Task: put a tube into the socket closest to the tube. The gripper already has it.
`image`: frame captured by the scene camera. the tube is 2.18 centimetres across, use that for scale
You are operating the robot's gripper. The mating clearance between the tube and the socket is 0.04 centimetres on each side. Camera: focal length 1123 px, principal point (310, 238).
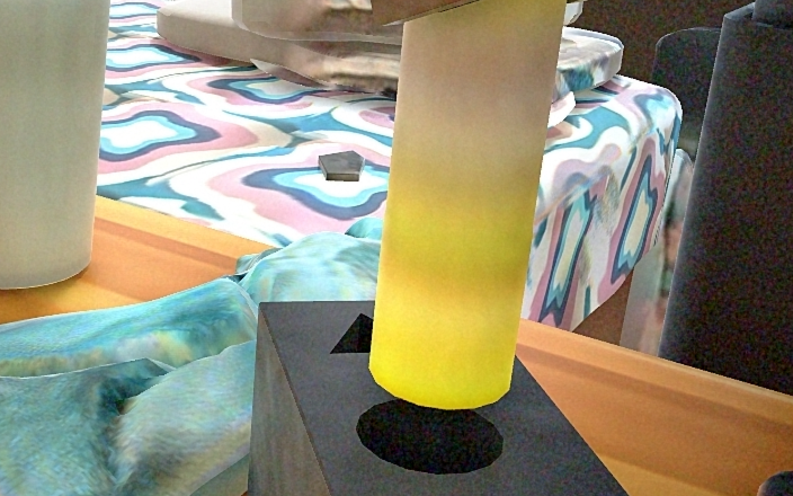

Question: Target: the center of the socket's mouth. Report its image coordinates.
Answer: (429, 434)
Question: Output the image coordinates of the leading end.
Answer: (439, 374)
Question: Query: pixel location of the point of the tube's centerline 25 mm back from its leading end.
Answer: (457, 226)
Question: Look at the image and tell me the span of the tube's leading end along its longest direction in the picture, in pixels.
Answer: 142
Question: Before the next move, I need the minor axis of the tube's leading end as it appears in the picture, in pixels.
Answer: 66
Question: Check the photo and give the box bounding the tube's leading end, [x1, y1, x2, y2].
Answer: [368, 341, 509, 411]
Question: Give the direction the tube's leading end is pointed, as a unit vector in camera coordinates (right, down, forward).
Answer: [-0.07, 0.93, 0.37]
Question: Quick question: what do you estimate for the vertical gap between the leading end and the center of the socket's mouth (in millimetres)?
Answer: 7.9
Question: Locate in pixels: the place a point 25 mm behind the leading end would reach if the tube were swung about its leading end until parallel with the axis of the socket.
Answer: (458, 224)
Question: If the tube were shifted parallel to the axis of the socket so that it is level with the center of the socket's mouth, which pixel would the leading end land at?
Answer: (433, 418)
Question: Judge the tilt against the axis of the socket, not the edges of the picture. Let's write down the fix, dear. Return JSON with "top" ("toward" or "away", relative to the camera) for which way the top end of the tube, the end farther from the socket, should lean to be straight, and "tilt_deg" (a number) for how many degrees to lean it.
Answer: {"top": "away", "tilt_deg": 2}
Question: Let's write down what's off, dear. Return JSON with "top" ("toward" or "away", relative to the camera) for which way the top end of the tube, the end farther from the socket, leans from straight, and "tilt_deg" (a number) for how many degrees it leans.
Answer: {"top": "toward", "tilt_deg": 2}
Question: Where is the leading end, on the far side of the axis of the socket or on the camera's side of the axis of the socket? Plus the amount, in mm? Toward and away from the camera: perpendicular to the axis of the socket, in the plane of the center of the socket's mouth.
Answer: 5.0 mm to the far side
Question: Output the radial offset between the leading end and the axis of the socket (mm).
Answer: 5.0
